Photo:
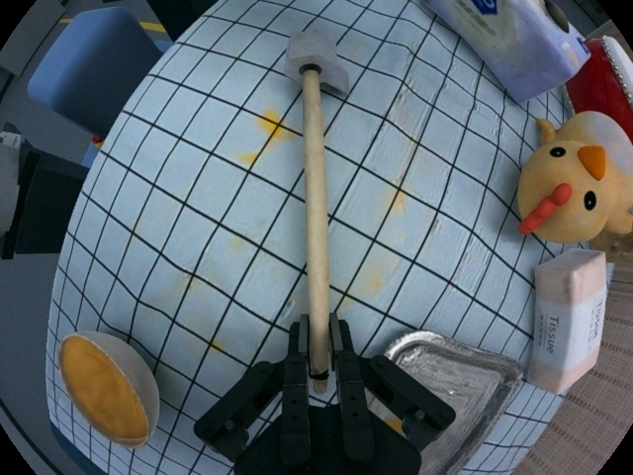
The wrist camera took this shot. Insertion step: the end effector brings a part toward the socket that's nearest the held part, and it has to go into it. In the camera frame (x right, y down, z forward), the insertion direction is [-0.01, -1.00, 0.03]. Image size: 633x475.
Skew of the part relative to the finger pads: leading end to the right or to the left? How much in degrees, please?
1° right

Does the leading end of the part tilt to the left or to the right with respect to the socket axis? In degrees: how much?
1° left

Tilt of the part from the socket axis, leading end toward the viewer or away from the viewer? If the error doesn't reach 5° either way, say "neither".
neither
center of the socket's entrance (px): x=310, y=70
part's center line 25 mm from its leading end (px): x=311, y=99
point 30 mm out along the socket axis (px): x=310, y=102
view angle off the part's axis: 52°
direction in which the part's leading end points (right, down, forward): [-0.03, -1.00, 0.01]
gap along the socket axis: 0.1 mm
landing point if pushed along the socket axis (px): x=310, y=73
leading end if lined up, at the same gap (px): x=310, y=70
